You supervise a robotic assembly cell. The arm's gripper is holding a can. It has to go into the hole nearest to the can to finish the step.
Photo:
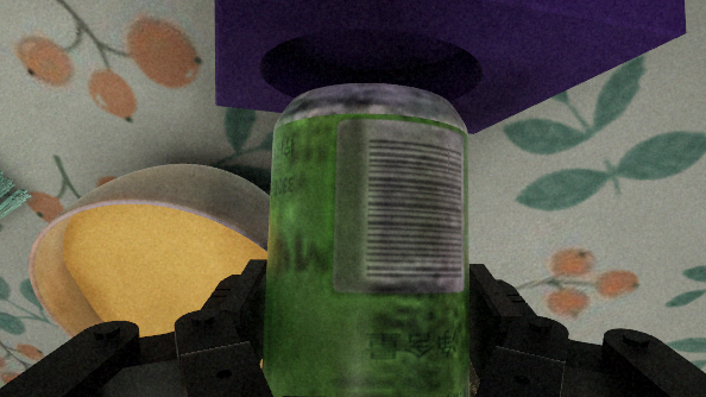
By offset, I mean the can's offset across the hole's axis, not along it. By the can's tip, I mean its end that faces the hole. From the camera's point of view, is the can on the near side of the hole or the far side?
The far side.
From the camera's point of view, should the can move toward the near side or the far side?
Toward the near side.
